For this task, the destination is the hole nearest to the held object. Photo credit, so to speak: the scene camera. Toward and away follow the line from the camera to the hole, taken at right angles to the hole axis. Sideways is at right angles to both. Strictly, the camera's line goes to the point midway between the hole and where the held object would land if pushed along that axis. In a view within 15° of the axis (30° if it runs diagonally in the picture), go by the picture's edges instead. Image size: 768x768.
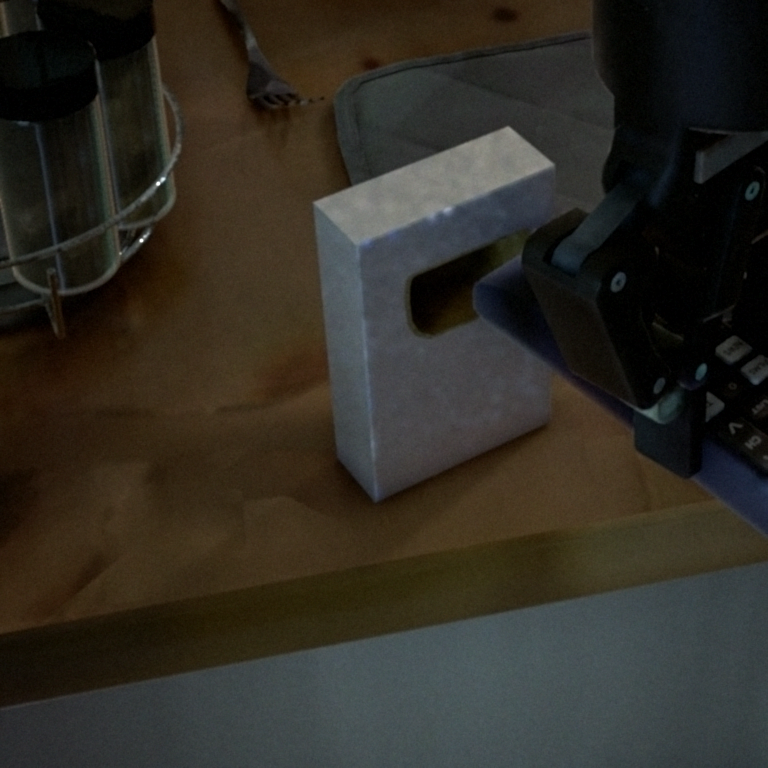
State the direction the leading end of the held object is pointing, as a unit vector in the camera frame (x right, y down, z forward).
[-0.68, -0.57, 0.47]

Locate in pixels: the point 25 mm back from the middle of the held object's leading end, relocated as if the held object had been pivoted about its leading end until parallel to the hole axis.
(559, 306)

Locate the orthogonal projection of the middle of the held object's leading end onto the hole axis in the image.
(475, 294)

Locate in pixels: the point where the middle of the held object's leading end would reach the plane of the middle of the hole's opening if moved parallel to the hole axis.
(507, 259)

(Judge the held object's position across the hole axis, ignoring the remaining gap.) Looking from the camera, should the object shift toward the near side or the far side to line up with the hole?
Near side

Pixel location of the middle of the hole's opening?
(468, 287)

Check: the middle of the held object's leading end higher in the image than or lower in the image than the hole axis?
Higher

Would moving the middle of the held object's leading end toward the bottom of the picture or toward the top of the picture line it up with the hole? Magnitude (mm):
15.7 mm down

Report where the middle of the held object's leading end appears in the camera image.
(515, 265)

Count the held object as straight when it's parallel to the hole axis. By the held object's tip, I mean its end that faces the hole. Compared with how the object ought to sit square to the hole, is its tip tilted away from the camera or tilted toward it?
Toward it

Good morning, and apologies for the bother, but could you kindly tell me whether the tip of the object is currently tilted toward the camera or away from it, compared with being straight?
Toward

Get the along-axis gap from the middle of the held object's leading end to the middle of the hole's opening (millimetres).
4.5
